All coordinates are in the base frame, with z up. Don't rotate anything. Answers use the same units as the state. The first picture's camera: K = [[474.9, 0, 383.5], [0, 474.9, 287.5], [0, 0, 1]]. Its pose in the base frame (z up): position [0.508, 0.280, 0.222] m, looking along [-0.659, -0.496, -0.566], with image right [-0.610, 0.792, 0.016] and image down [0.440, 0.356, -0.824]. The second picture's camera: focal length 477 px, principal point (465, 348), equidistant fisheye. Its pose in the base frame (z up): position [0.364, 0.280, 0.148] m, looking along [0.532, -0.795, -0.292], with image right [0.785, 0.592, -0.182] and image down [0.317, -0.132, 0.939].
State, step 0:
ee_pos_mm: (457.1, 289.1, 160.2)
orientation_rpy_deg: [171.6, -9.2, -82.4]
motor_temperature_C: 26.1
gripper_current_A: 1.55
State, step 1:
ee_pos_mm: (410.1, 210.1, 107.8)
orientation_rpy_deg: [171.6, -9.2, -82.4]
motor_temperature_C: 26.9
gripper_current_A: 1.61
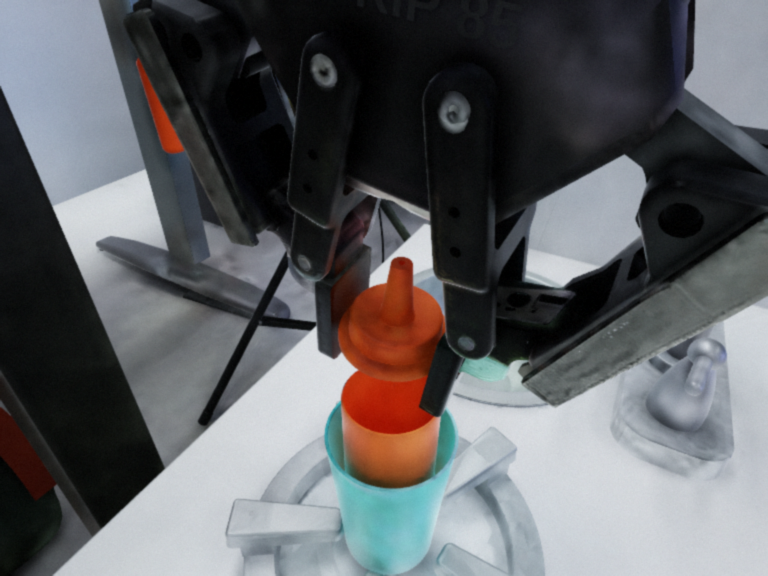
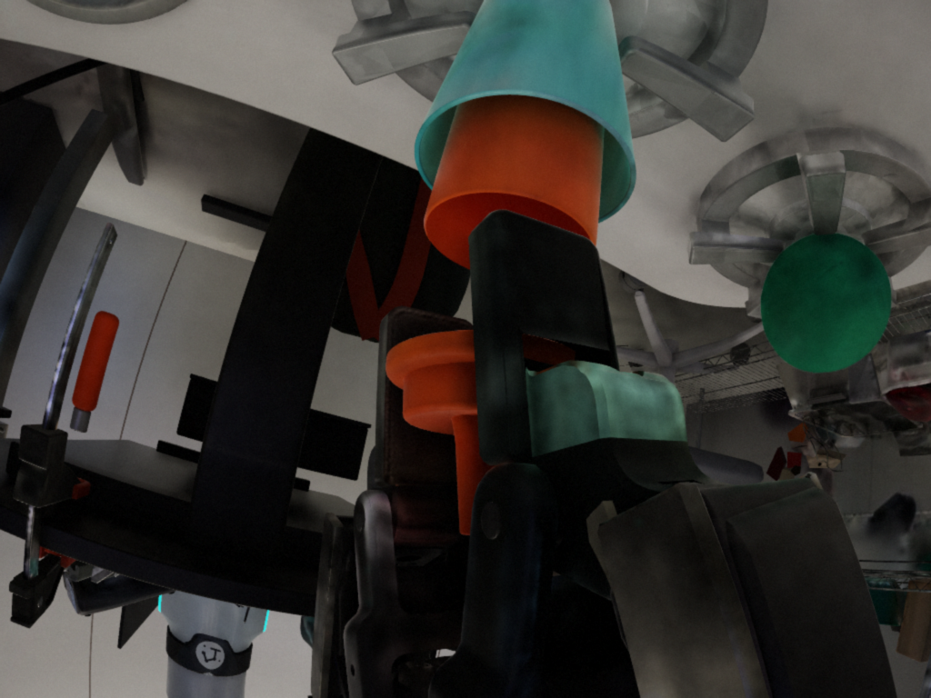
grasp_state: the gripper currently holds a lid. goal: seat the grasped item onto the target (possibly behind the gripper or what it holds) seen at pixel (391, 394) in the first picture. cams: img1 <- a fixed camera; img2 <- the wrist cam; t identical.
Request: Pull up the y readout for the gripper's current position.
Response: 210.1
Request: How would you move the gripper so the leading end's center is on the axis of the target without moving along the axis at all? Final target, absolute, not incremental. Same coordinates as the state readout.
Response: (410.5, 210.0, 107.8)
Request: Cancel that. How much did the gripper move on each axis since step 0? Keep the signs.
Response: (-47.0, -79.0, -52.4)
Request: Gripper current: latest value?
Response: 1.61 A
